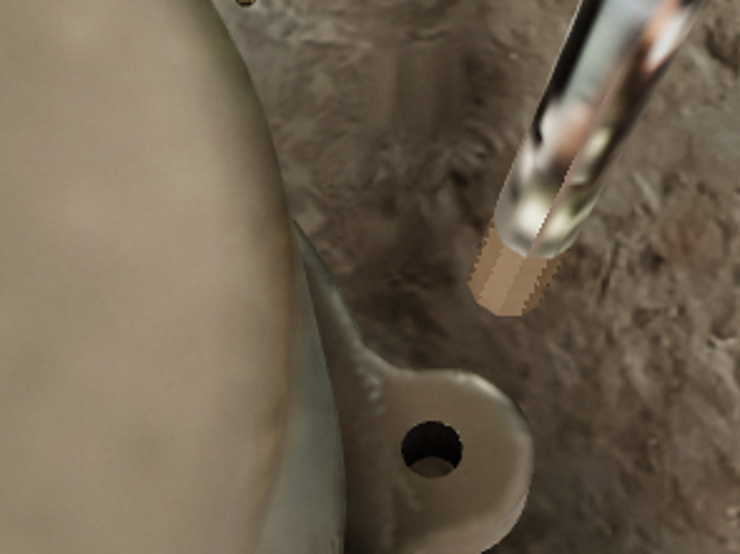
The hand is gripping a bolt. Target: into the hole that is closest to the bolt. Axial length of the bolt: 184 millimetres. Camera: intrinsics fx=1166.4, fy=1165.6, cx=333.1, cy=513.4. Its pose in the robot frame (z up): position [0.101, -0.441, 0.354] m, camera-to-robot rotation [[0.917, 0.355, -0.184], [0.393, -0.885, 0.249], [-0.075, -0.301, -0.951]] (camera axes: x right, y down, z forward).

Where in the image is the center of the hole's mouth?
(432, 449)

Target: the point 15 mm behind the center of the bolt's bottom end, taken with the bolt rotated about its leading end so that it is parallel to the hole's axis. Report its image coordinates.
(521, 154)

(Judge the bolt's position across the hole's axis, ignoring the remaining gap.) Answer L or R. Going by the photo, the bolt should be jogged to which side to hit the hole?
L

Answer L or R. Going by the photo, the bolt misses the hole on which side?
R

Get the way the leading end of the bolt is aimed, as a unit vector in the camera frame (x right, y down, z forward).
[-0.11, 0.33, 0.94]

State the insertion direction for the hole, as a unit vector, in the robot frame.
[0.00, 0.00, -1.00]

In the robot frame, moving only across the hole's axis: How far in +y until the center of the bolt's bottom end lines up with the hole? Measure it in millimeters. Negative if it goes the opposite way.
-0.5

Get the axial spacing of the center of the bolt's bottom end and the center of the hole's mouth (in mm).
34.9

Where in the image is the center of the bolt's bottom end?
(504, 286)

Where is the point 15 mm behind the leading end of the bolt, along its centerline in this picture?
(570, 147)

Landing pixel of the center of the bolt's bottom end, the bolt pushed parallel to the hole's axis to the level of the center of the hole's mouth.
(480, 462)

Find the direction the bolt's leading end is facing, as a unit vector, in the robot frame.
[-0.15, -0.11, -0.98]

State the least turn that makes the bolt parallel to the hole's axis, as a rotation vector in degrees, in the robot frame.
[6, -9, 0]

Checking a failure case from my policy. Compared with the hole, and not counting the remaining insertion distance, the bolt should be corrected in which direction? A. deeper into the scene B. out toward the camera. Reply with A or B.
A

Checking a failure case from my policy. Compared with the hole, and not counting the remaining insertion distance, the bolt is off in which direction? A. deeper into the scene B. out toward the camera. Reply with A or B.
B

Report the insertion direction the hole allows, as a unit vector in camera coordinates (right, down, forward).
[0.07, 0.30, 0.95]

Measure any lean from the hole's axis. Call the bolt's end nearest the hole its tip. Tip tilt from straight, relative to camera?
3.1° toward the camera.

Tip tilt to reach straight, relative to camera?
3.1° away from the camera.

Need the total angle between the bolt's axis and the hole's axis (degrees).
10.8
